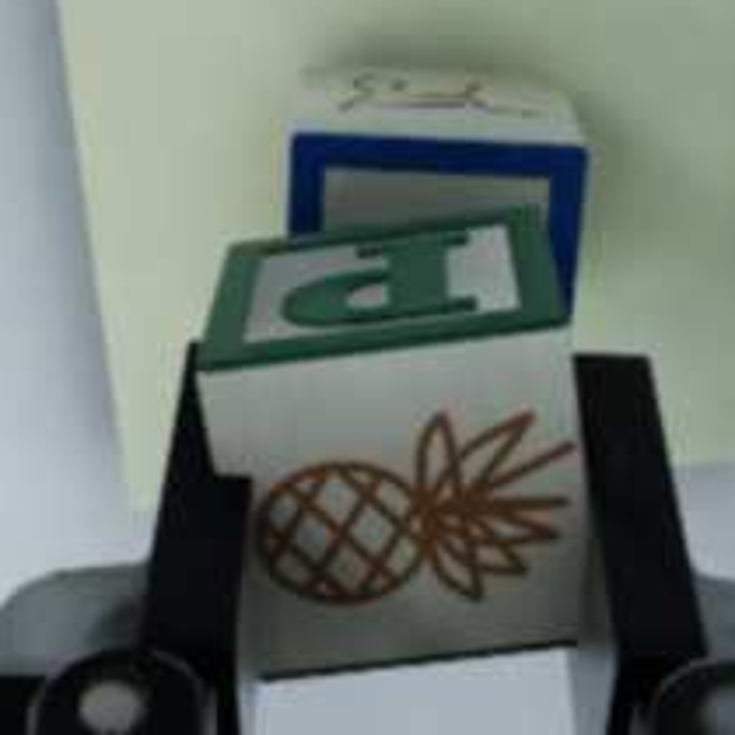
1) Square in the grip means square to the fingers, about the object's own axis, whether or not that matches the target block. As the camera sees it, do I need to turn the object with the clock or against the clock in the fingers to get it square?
with
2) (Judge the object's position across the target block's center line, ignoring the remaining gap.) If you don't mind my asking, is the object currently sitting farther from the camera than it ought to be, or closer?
farther
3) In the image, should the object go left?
No
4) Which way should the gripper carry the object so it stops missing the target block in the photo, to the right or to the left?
It should carry it to the right.
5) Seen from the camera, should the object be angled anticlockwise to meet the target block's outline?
No
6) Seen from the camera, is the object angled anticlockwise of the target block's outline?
Yes
